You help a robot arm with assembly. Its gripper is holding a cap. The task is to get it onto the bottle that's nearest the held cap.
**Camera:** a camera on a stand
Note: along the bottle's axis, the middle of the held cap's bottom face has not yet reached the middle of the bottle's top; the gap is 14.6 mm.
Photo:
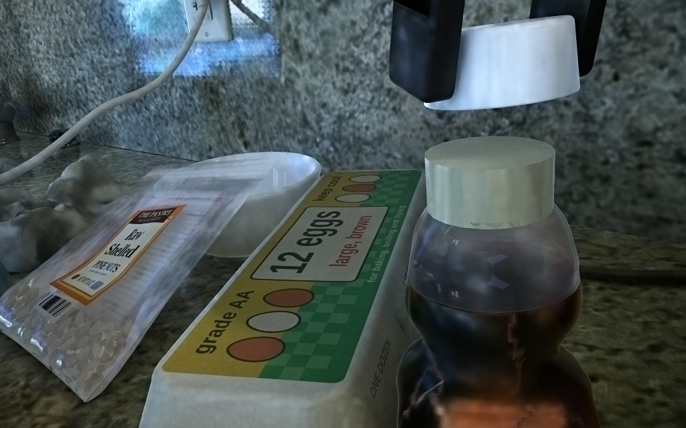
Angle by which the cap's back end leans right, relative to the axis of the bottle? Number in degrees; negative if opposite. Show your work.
Leading end at (499, 96)
10 mm back along its center line: (497, 59)
If it were straight, that would be at (499, 59)
The difference has a component of 2.1 px left
At about 3.86 px/mm, that's 2.1 / 3.86 = 0.5 mm
Its back end leans asin(0.5 / 10) = 3° that way, so its leading end points right
Answer: -3

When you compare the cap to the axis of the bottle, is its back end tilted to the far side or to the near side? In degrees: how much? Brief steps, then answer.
If it were straight, the cap would be seen about 79° from end-on
It's seen about 83° from end-on
Its back end leans 83 - 79 = 4° to the far side, so its leading end points to the near side
Answer: 4° to the far side

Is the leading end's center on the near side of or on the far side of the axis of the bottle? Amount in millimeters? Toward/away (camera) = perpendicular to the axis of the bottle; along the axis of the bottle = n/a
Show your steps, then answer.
Leading end at (499, 96), bottle at (487, 151)
Gap along the axis ≈ 14.6 mm
Pushed straight on, it lands at (499, 148)
Its miss has a component of 2.3 px to the far side
Scale that way ≈ 0.94 px/mm
Offset = 2.3 / 0.94 = 2.4 mm
Answer: 2.4 mm to the far side

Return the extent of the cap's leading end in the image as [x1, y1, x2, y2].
[424, 84, 579, 110]

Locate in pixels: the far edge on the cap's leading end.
(499, 87)

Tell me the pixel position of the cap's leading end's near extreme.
(500, 108)

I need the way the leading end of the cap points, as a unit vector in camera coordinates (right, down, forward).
[0.14, 0.95, 0.28]

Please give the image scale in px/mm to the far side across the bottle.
1.0

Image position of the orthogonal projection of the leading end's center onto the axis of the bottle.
(487, 99)

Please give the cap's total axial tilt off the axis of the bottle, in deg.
4
